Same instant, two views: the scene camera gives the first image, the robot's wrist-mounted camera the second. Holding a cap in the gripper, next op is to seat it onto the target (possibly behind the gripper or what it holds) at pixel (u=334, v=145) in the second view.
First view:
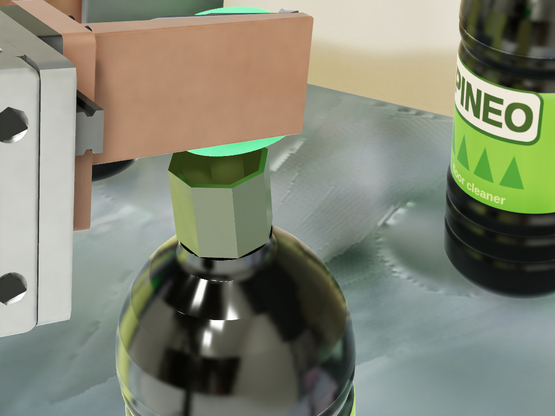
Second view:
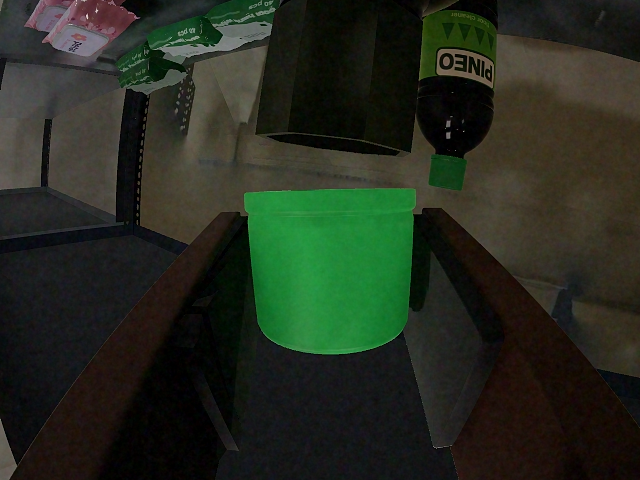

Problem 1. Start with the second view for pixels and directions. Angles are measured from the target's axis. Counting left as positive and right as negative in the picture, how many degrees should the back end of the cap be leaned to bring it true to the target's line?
8.5°
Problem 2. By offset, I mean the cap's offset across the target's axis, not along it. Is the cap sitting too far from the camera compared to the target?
Yes
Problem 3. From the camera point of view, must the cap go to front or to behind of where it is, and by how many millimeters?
To front, 5.8 mm
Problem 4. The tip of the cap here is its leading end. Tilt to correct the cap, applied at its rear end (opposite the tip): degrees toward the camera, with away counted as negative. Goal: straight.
-2.9°
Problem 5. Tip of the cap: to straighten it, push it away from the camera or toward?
Toward
